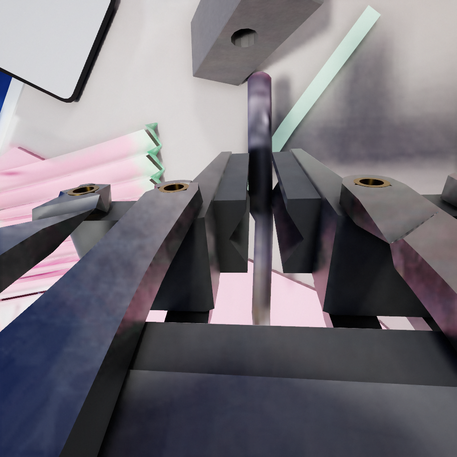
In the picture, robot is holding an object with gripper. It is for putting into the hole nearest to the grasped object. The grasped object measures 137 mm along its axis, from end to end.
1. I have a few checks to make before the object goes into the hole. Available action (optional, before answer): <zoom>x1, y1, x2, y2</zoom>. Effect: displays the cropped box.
<zoom>190, 10, 370, 190</zoom>
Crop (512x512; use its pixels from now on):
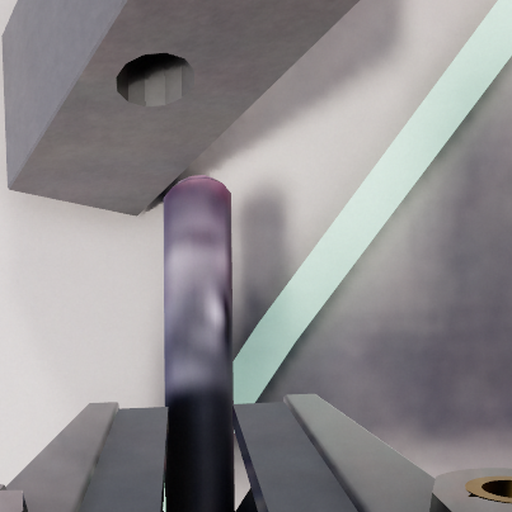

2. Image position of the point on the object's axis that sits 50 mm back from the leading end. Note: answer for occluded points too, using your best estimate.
[197, 496]

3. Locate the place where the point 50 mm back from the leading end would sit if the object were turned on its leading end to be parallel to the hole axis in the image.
[202, 502]

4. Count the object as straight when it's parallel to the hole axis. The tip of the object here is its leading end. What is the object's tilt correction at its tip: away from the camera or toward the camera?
The tip needs 7° toward the camera.

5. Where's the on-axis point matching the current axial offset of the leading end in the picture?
[157, 195]

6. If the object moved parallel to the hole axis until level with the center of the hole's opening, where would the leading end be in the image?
[195, 75]

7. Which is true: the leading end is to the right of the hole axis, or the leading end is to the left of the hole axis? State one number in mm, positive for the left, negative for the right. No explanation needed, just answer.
-6.4

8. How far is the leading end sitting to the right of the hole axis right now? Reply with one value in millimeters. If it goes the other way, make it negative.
6.4

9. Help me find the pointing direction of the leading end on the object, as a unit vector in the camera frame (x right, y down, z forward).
[0.00, -1.00, 0.04]

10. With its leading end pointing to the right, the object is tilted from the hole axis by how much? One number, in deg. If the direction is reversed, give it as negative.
1

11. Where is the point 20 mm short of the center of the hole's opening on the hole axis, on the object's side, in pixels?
[158, 210]

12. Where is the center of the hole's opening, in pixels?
[155, 81]

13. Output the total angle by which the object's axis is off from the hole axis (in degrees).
7°
